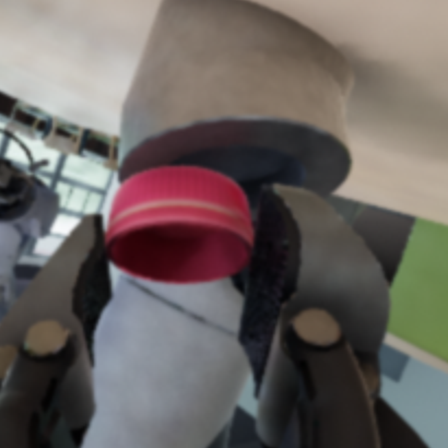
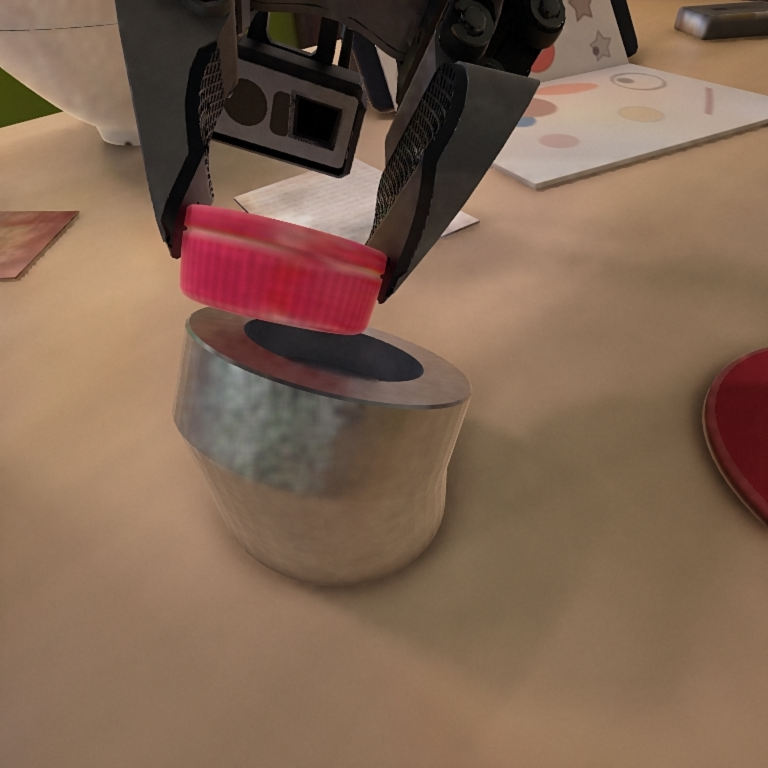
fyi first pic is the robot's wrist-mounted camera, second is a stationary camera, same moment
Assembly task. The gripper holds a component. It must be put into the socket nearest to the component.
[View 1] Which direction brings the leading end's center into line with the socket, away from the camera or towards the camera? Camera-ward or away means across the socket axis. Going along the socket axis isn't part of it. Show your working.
View 1: leading end at (179,202), socket at (230,182)
View 2: leading end at (275,315), socket at (336,346)
Let g be the gap along the axis, d the offset away from view 1's camera, and s the offset to the right in view 1
s ≈ -15.0 mm
In view 1 it looks 5.1 mm out along the axis: 0.9 g + 0.44 d + 0.03 s = 5.1
In view 2 it looks 3.3 mm out along the axis: 0.97 g - 0.25 d + 0.05 s = 3.3
Solving: g = 4.9 mm, d = 2.7 mm
Answer: towards

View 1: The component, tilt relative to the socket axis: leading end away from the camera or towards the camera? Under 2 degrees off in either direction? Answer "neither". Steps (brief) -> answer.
Leading end at (179,202)
10 mm back along its center line: (179,232)
If it were straight, that would be at (179,234)
The difference has a component of 1.7 px towards the camera
At about 1.21 px/mm, that's 1.7 / 1.21 = 1.4 mm
Its tail end leans asin(1.4 / 10) = 8° that way, so its leading end points away from the camera
Answer: away

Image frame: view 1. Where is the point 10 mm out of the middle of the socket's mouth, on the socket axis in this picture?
(231,214)

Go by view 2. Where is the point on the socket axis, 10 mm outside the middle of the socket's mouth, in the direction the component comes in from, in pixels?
(346,304)

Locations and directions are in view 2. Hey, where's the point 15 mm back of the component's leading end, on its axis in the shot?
(289,245)

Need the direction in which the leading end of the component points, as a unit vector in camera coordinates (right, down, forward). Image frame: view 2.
[-0.23, 0.96, 0.16]

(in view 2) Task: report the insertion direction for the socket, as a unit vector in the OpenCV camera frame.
[-0.26, 0.92, 0.30]

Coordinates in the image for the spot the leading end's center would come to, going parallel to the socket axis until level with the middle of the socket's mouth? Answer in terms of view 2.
(271,336)

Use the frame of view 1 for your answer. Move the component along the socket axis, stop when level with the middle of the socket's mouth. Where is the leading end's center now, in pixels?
(179,188)
